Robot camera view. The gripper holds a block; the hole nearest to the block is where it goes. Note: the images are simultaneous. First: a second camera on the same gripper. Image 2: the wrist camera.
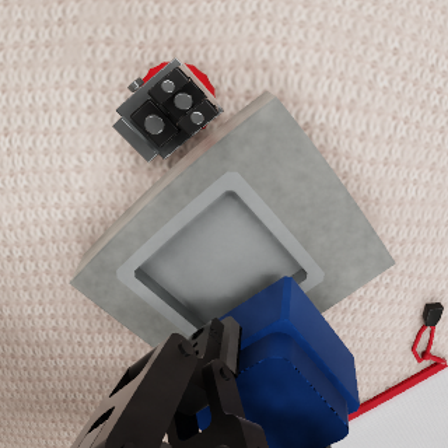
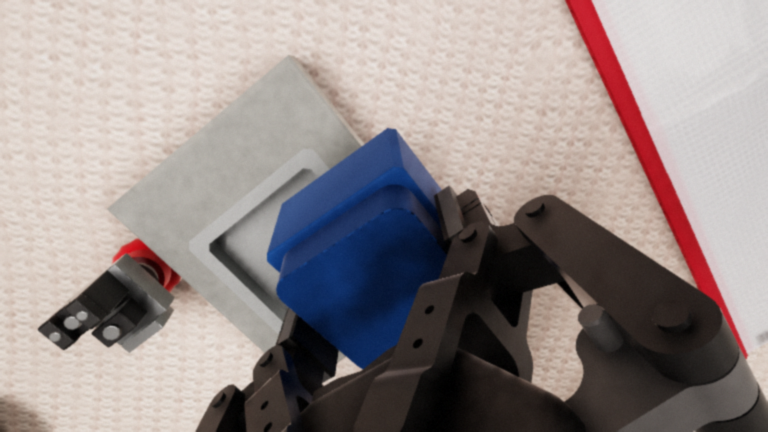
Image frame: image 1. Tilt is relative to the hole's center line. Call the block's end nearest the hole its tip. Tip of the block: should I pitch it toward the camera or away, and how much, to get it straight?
Toward, 5°
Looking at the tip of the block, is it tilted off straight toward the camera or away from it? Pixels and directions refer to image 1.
Away
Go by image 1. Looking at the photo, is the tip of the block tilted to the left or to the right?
To the right.
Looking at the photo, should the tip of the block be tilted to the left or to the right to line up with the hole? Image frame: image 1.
To the left.
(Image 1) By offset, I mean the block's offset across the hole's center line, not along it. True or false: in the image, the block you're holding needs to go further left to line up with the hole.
True
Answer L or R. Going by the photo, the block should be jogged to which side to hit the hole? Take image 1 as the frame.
L
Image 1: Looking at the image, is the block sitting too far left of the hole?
No
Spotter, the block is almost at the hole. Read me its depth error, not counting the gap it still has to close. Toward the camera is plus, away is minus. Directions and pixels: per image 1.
-37 mm
